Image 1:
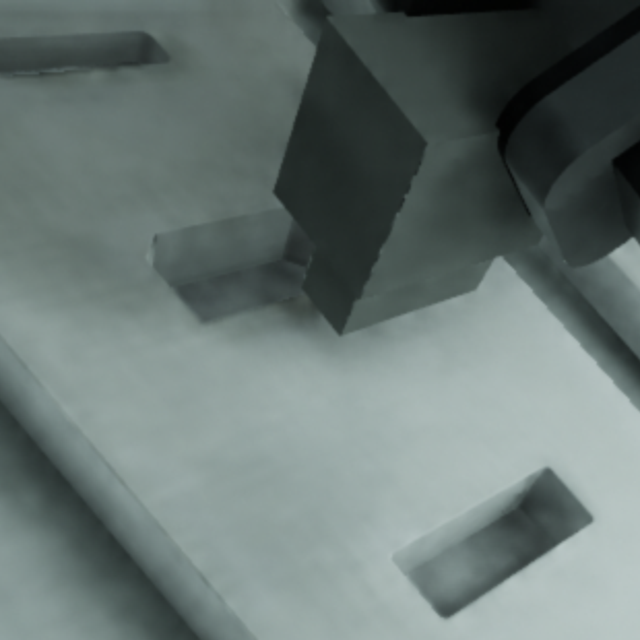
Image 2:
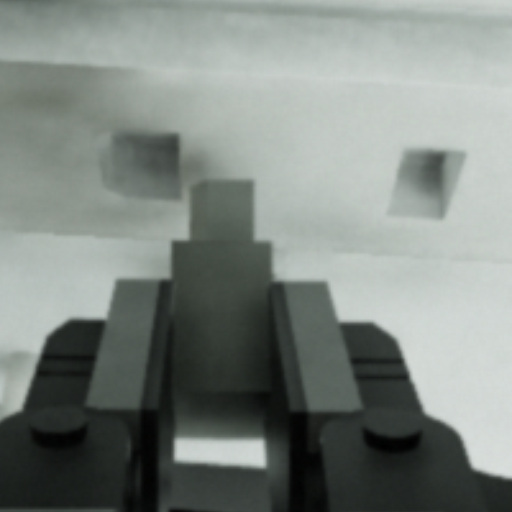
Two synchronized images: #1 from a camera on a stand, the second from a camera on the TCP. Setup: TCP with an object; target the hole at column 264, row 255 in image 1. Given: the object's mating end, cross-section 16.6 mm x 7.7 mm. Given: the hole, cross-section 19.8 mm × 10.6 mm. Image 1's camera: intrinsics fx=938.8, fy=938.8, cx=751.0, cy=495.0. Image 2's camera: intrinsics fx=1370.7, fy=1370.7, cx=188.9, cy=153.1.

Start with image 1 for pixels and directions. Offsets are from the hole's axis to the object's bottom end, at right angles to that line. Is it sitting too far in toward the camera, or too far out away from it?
Too far in toward the camera
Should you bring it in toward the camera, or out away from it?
Out away from it
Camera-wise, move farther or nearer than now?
Farther
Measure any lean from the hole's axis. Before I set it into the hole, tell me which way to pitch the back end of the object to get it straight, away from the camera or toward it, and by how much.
Away from the camera by 3°
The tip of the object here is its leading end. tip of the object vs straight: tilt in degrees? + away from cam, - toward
+3°
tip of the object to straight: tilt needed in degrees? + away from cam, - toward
-3°
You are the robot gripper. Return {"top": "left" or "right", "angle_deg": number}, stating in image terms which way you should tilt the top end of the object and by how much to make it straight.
{"top": "left", "angle_deg": 2}
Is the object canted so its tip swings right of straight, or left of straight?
Left
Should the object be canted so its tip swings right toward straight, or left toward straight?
Right
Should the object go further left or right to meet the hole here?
left
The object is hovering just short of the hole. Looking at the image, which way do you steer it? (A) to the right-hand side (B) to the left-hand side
B
